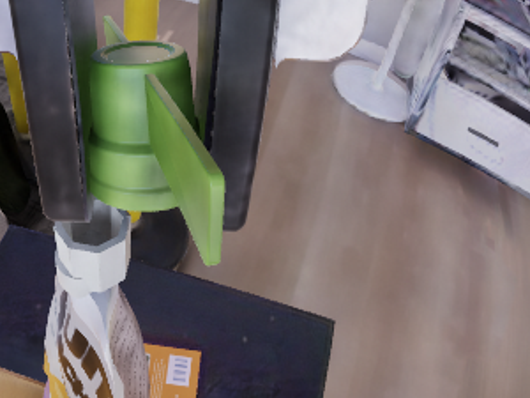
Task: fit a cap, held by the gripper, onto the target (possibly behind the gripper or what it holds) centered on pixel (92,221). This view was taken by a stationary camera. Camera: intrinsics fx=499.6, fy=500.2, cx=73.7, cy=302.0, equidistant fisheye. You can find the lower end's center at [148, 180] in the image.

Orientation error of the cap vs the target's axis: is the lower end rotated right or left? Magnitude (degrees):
Right, 6 deg
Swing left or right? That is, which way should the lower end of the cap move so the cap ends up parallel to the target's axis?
Left
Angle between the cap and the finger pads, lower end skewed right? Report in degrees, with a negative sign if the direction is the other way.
5
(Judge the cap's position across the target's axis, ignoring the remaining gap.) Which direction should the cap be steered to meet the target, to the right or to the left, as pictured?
It should be steered to the left.
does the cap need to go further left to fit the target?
yes
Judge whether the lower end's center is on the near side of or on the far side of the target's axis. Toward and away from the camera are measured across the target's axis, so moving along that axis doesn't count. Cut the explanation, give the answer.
Far side
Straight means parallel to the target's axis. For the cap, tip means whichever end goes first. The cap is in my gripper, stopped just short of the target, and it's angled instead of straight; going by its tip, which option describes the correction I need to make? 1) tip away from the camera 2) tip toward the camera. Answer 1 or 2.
1
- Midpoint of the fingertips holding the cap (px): [147, 189]
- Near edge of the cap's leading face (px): [149, 213]
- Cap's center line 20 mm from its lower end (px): [136, 50]
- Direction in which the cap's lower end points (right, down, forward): [0.15, 0.72, 0.68]
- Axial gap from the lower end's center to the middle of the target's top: 7.8 mm
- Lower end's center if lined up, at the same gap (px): [90, 189]
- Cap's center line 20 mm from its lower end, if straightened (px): [155, 70]
